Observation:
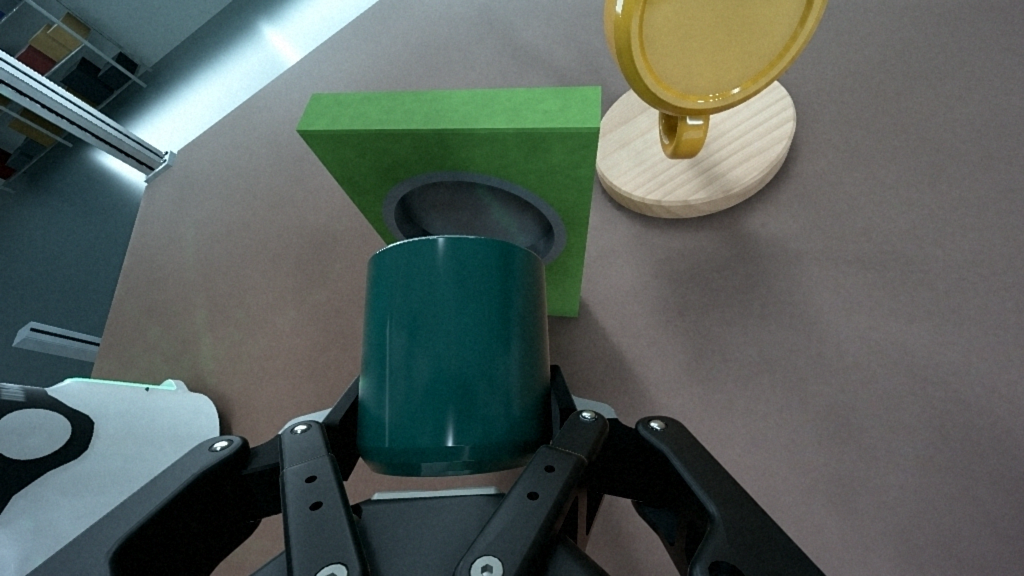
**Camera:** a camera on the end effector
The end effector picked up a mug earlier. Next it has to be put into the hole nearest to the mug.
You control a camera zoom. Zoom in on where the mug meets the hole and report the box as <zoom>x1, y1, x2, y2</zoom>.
<zoom>180, 6, 750, 576</zoom>
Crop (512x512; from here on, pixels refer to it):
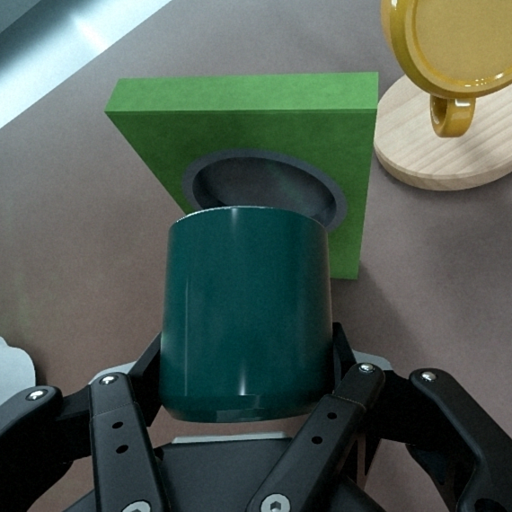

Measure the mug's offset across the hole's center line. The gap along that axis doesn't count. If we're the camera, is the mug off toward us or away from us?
toward us

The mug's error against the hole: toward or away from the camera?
Toward

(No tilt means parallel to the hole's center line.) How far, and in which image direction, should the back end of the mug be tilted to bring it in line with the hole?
9.8° to the left

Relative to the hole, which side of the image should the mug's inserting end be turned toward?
Right

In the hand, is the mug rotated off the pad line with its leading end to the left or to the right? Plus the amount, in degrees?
left, 0.1°

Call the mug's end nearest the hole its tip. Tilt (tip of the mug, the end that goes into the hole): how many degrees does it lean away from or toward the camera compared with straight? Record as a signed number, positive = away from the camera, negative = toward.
-5.3°

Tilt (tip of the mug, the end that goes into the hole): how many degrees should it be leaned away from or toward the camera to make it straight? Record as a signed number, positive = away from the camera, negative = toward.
5.3°

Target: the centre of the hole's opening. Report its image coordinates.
[265, 205]

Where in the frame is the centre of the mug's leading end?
[250, 238]

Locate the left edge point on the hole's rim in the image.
[192, 190]

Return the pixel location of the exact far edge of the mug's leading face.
[246, 259]

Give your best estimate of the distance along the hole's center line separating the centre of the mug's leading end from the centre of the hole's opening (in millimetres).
26.7 mm

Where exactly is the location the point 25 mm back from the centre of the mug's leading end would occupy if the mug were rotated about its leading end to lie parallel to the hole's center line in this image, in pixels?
[240, 288]

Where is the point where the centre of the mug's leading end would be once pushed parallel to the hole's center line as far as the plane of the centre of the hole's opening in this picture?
[259, 190]

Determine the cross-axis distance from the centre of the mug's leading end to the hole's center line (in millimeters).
13.1 mm
